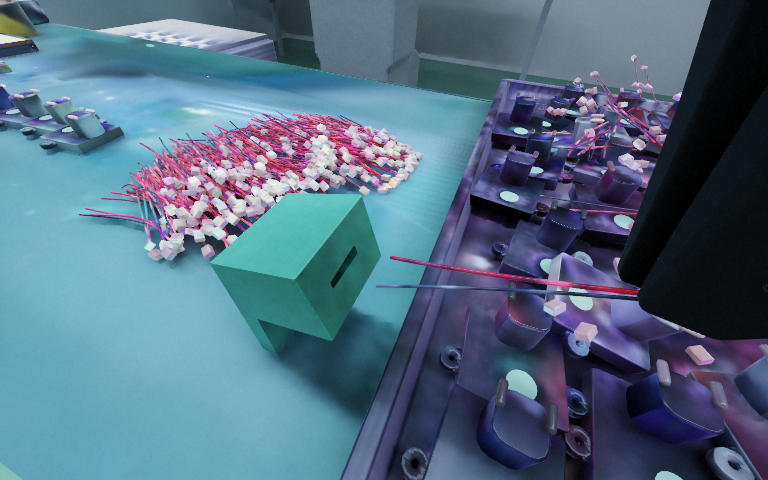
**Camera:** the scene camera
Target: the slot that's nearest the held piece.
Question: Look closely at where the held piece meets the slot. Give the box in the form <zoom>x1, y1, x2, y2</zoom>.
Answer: <zoom>320, 130, 610, 420</zoom>
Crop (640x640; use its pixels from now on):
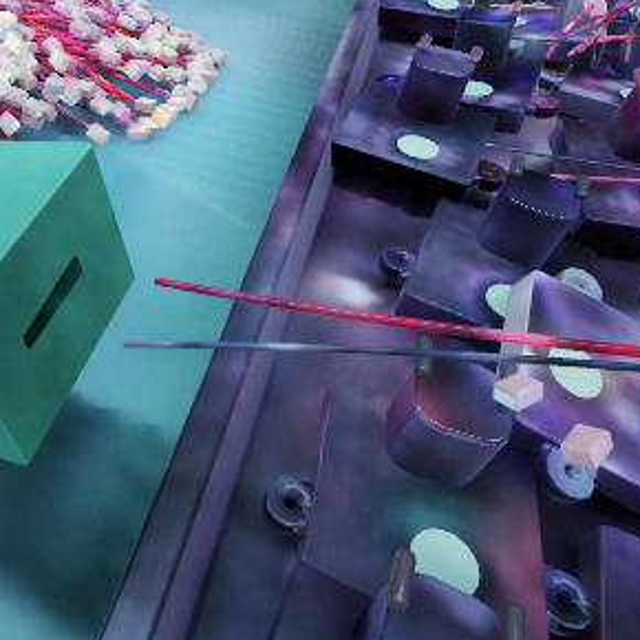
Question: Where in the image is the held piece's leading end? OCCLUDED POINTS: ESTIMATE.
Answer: [140, 310]
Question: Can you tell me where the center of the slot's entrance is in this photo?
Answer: [54, 300]
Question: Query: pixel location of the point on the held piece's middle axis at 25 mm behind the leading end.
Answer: [333, 331]
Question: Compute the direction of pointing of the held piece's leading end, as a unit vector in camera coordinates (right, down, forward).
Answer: [-0.88, -0.04, 0.47]
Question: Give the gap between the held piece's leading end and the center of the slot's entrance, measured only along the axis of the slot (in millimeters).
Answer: 9.1
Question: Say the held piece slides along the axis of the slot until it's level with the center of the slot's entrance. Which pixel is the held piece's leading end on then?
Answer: [81, 301]
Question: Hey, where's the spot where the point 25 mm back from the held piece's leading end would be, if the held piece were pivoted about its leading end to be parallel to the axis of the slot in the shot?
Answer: [334, 340]
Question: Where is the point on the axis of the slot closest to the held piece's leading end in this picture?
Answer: [116, 309]
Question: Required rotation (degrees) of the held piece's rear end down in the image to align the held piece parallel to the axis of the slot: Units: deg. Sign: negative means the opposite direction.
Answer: 2.2
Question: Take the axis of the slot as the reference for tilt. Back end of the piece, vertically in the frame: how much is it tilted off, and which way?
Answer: 2.2°, up
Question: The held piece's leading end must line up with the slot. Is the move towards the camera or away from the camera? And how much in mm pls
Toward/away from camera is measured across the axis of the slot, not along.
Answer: 6.9 mm towards
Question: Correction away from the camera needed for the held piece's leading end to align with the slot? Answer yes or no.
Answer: no
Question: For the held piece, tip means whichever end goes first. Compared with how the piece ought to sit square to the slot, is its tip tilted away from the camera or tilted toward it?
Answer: Away from the camera
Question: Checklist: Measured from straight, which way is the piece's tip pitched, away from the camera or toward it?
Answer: The tip is pitched 2.1° away from the camera.
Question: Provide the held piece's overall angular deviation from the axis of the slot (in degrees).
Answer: 3.1
